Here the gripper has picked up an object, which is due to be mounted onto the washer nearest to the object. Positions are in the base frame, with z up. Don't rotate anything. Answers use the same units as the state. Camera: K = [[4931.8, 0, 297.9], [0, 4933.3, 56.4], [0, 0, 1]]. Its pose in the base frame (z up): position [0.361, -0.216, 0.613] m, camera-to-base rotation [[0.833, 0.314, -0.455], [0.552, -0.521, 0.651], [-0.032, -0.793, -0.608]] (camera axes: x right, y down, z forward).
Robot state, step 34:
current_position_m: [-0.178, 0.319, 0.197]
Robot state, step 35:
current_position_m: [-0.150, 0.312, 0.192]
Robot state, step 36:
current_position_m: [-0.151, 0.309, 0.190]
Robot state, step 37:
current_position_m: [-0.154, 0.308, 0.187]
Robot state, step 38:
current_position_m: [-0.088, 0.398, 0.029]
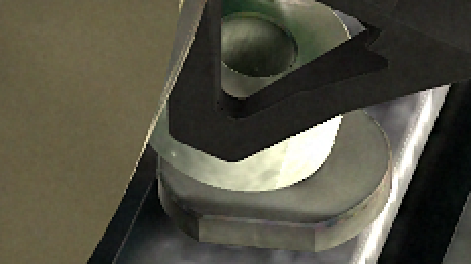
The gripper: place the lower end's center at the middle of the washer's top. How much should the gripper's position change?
[0.008, 0.002, -0.008]
